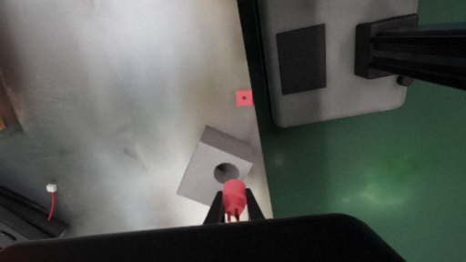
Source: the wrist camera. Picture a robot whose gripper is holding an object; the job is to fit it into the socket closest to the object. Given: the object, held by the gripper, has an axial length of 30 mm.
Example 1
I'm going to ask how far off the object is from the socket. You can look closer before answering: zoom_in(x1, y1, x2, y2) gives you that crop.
zoom_in(170, 140, 270, 240)
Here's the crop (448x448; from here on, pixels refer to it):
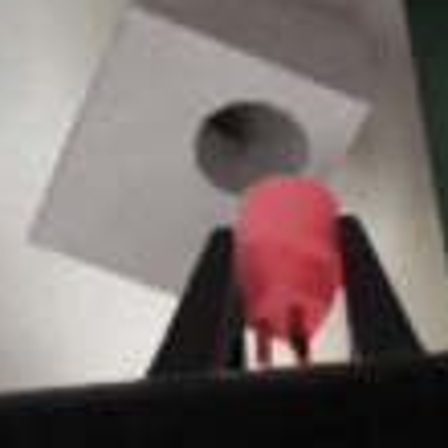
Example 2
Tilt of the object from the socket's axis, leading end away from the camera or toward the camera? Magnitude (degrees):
4° toward
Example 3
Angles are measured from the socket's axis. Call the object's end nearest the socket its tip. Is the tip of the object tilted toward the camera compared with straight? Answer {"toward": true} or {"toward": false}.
{"toward": true}
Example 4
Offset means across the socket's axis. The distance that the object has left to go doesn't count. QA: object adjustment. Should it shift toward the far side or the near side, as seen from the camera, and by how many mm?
Far side, 3.8 mm
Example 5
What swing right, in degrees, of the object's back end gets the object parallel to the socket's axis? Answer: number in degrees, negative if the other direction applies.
-2
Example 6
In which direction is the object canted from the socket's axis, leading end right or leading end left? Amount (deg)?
2° left
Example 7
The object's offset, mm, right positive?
6.9 mm
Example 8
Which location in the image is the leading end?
(287, 212)
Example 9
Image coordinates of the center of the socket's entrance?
(251, 150)
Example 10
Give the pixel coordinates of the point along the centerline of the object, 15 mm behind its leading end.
(288, 282)
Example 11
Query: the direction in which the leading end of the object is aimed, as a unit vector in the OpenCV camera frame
[-0.01, -0.46, 0.89]
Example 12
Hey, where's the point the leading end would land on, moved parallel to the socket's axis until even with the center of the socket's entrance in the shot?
(289, 135)
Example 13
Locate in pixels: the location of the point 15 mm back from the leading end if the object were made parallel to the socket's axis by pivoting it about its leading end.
(285, 277)
